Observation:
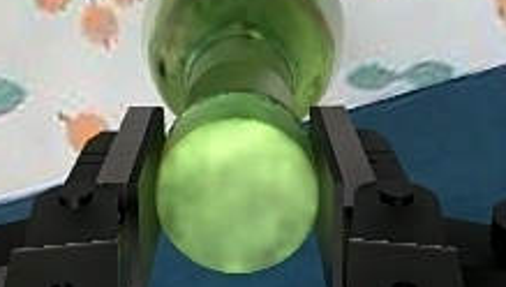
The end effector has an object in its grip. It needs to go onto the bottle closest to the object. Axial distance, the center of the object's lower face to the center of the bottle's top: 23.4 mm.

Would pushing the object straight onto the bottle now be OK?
No. Tilt the object's tail end 5° away from the viewer, pivoting on its leading end. Then push it straight on.
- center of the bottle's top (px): (239, 112)
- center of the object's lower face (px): (237, 161)
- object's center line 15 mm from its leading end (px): (237, 193)
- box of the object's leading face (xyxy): [162, 88, 313, 232]
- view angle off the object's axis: 22°
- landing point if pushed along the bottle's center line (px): (239, 113)
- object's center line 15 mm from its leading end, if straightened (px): (236, 200)
